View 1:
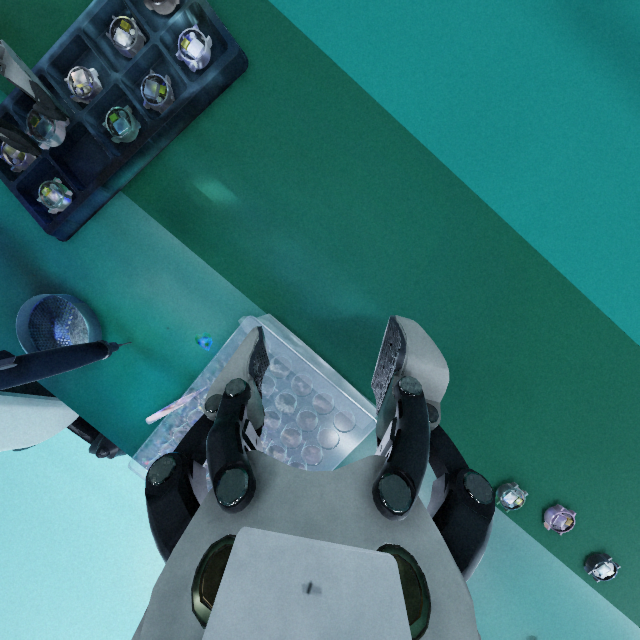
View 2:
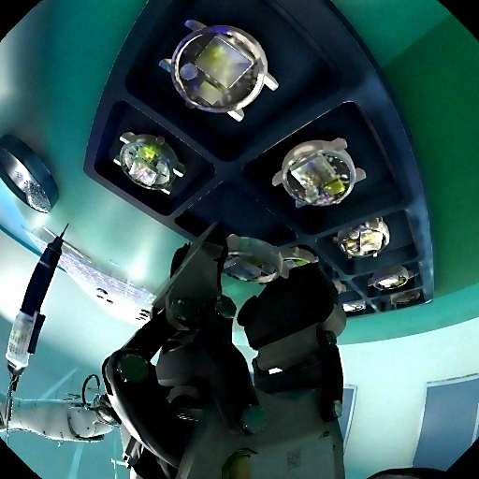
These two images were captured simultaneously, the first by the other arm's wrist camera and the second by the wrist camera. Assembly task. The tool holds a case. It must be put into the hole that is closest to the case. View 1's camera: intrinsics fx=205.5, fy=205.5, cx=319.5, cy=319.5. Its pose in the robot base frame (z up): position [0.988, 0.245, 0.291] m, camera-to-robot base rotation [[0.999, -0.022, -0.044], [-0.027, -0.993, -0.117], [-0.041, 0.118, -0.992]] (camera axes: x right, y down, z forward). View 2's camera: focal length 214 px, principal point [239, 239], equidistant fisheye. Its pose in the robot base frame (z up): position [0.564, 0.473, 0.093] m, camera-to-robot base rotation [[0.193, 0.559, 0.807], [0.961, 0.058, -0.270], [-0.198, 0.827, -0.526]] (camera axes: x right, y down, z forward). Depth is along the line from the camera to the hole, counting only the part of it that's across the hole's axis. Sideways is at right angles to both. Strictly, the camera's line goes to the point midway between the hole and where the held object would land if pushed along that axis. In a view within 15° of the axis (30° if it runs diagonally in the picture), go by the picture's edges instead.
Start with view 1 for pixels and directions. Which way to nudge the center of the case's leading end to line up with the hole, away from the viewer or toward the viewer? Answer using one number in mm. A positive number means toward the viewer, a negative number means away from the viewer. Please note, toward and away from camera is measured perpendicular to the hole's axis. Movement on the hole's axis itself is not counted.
+13.4
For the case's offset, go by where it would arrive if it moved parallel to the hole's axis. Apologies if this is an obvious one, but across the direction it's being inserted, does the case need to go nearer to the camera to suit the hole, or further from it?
nearer
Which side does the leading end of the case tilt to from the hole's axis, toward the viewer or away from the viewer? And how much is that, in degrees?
toward, 0.3°
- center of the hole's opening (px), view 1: [80, 156]
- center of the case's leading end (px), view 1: [52, 131]
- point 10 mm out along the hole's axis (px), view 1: [70, 151]
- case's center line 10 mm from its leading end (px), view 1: [40, 124]
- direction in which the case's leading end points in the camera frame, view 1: [0.05, -0.12, 0.99]
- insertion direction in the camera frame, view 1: [0.04, -0.12, 0.99]
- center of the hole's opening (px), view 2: [233, 229]
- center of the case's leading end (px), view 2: [250, 253]
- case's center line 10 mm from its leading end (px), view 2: [246, 270]
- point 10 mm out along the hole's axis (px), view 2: [229, 242]
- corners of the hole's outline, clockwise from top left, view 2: [172, 221], [228, 177], [301, 239], [236, 260]
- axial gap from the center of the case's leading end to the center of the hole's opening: 20.5 mm
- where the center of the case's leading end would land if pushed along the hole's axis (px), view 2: [255, 224]
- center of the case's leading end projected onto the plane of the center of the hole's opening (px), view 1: [73, 143]
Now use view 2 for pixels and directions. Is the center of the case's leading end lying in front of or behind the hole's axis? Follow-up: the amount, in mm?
in front, 10.6 mm
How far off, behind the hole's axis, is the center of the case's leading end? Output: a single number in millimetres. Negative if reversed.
-10.6
